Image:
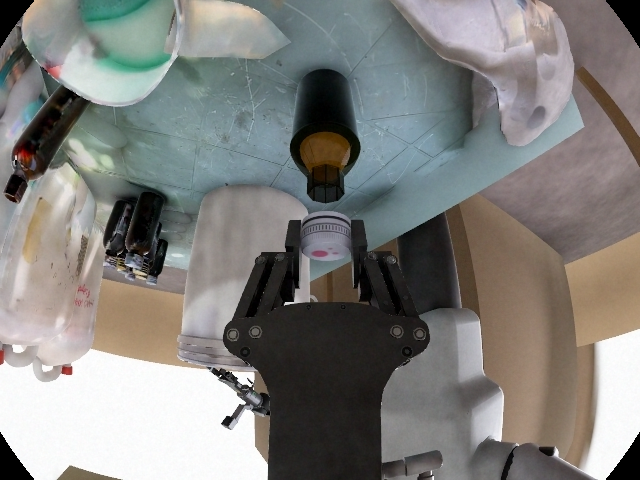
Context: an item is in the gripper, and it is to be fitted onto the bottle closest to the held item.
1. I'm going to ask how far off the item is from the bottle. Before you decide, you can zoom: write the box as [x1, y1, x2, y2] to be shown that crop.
[260, 160, 390, 290]
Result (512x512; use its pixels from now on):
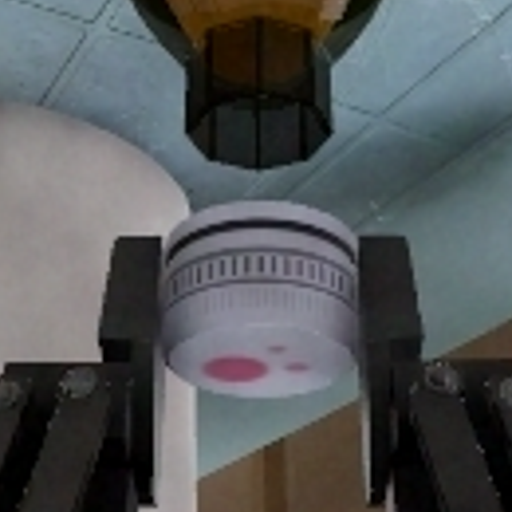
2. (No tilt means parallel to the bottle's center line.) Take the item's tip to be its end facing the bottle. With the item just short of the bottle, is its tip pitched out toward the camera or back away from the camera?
Back away from the camera
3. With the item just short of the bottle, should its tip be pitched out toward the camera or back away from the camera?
Out toward the camera
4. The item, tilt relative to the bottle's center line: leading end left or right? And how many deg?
1° right
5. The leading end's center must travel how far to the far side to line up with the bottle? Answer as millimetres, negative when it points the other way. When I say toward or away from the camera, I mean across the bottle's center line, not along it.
-1.7
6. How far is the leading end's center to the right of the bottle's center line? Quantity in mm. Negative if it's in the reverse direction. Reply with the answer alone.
+0.1
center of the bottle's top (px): [258, 132]
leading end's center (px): [261, 251]
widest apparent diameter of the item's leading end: 192 px
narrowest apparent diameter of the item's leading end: 94 px
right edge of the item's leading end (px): [357, 251]
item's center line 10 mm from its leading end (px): [261, 310]
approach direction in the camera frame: [0.00, -0.92, 0.39]
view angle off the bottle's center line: 56°
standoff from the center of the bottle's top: 20.5 mm
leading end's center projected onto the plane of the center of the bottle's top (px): [259, 138]
